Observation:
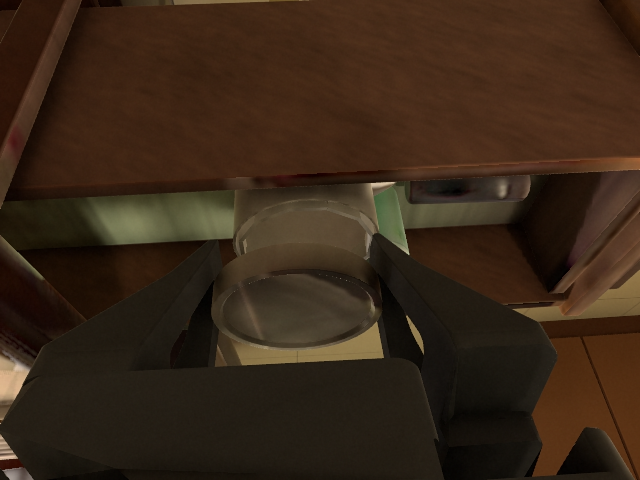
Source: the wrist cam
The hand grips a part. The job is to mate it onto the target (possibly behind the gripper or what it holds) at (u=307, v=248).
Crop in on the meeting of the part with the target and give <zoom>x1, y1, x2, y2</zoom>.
<zoom>130, 70, 460, 400</zoom>
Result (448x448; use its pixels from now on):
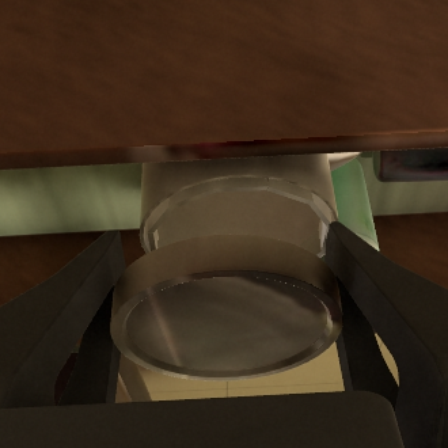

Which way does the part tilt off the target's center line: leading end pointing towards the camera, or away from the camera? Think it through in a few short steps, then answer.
Leading end at [226, 299]
10 mm back along its center line: [228, 337]
If it were straight, that would be at [228, 338]
The difference has a component of 1.0 px towards the camera
At about 1.84 px/mm, that's 1.0 / 1.84 = 0.5 mm
Its rear end leans asin(0.5 / 10) = 3° that way, so its leading end points away from the camera
=> away

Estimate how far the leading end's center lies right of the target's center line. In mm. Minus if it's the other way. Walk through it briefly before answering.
Leading end at [226, 299], target at [240, 242]
Gap along the axis ≈ 16.0 mm
Pushed straight on, it lands at [224, 243]
Its miss has a component of 16.5 px left
Scale that way ≈ 3.98 px/mm
Offset = 16.5 / 3.98 = 4.1 mm
=> -4.1

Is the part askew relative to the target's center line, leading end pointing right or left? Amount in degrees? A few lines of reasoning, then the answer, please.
Leading end at [226, 299]
10 mm back along its center line: [228, 337]
If it were straight, that would be at [228, 338]
The difference has a component of 0.4 px left
At about 4.39 px/mm, that's 0.4 / 4.39 = 0.1 mm
Its rear end leans asin(0.1 / 10) = 1° that way, so its leading end points right
=> right, 1 deg
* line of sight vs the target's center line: 57 deg
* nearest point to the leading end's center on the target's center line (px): [244, 299]
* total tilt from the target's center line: 3 deg
